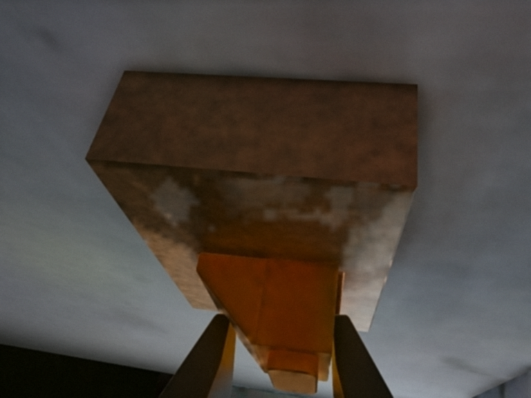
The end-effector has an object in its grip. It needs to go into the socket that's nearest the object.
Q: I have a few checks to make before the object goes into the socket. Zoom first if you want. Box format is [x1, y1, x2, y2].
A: [110, 78, 430, 398]
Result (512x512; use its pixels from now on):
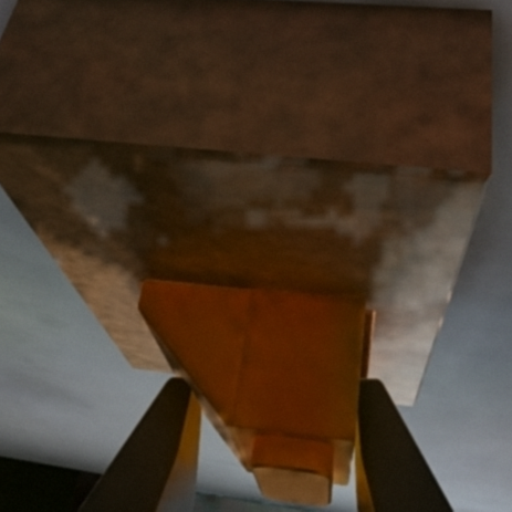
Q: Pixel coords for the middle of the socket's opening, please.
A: (262, 338)
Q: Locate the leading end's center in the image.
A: (260, 328)
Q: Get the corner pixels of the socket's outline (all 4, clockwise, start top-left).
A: (135, 281), (375, 309), (366, 385), (178, 360)
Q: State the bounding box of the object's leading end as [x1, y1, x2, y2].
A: [142, 276, 366, 371]
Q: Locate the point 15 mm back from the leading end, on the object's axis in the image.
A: (246, 423)
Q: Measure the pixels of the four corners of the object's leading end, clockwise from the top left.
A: (142, 276), (366, 298), (357, 371), (179, 351)
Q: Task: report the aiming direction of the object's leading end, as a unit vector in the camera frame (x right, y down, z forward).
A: [0.14, -0.85, 0.50]
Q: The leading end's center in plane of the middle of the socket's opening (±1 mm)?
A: Yes
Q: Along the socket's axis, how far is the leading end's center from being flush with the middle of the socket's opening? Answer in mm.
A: 0.8 mm
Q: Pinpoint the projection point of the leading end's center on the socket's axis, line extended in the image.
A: (261, 343)
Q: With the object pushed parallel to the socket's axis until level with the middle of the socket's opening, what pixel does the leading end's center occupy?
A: (261, 323)
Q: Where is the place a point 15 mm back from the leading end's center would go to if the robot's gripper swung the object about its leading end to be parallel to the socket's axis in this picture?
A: (244, 423)
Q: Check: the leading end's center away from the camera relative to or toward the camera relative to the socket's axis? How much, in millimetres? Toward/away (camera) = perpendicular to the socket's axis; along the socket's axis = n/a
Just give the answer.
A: 7.1 mm toward
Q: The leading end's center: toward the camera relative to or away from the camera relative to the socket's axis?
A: Toward
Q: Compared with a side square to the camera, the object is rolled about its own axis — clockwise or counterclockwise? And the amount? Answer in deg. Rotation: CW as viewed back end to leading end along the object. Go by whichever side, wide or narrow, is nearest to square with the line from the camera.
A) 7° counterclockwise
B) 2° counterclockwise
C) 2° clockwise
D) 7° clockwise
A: A
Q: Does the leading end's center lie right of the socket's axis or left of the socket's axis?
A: Left
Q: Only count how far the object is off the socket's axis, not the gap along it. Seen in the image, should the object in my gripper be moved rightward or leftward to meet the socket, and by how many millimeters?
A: Rightward, 0.6 mm
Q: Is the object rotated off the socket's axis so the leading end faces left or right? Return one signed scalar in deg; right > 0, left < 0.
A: -1
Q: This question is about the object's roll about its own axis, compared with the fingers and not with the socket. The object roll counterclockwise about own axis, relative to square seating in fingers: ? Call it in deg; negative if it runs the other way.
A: 0
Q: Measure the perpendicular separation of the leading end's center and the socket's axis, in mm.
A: 7.1
